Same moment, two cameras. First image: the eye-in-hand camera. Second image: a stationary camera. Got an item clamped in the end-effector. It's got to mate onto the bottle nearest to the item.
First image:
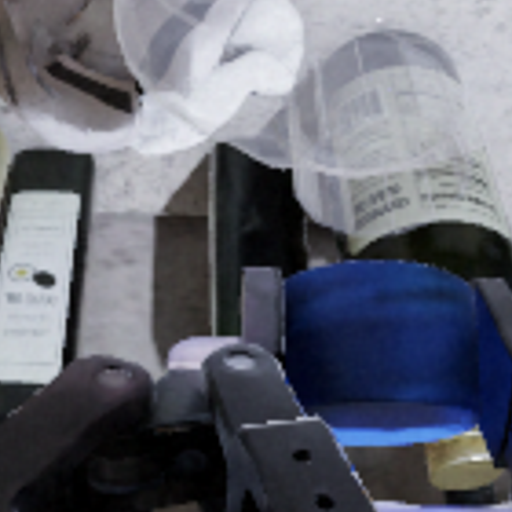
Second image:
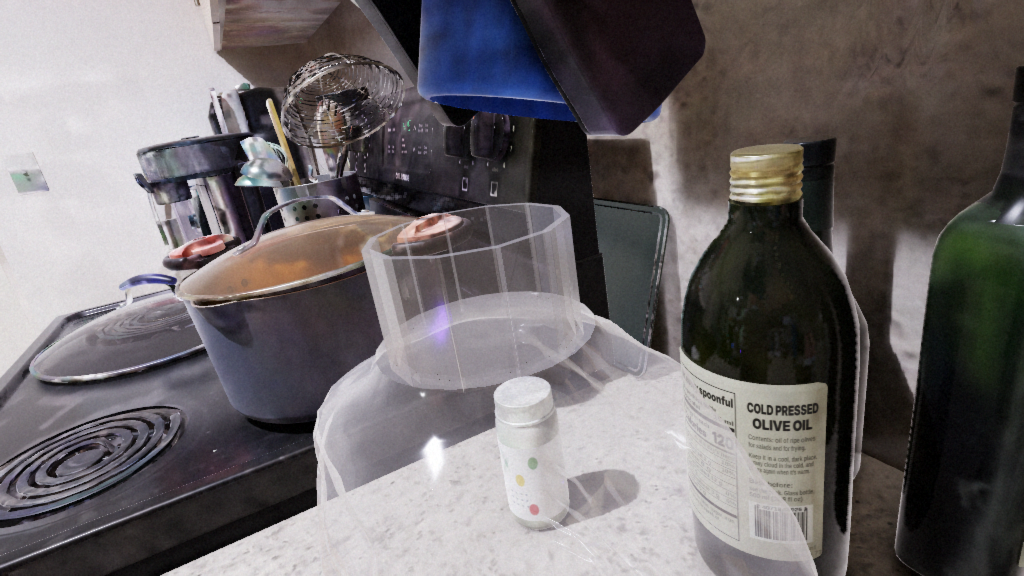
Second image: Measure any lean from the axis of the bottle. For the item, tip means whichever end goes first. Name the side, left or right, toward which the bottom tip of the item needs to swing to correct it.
right
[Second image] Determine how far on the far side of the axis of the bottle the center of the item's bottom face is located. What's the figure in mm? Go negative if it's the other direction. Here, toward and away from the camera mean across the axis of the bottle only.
6.6
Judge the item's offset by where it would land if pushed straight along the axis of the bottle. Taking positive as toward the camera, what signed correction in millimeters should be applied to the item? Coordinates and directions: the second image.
+6.6 mm
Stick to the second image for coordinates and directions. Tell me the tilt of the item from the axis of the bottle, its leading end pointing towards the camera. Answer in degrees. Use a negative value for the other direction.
4.8
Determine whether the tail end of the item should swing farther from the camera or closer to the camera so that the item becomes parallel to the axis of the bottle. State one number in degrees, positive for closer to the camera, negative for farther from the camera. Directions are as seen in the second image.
4.8
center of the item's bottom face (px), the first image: [371, 298]
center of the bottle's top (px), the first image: [384, 179]
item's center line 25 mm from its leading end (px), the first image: [372, 420]
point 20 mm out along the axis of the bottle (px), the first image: [399, 258]
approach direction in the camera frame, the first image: [-0.02, -0.81, 0.58]
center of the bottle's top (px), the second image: [465, 227]
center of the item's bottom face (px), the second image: [537, 111]
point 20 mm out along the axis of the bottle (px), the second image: [444, 108]
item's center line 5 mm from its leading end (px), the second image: [540, 81]
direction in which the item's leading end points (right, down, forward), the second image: [-0.10, 0.96, 0.24]
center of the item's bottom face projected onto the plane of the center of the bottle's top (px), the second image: [549, 206]
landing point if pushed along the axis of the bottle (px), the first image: [361, 232]
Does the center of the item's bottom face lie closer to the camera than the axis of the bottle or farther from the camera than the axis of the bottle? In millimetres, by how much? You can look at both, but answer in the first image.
farther, 15.6 mm
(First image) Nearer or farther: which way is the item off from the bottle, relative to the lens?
Farther
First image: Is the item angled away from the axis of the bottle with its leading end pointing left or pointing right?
right
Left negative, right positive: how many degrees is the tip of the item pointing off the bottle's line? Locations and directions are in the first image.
7.1°
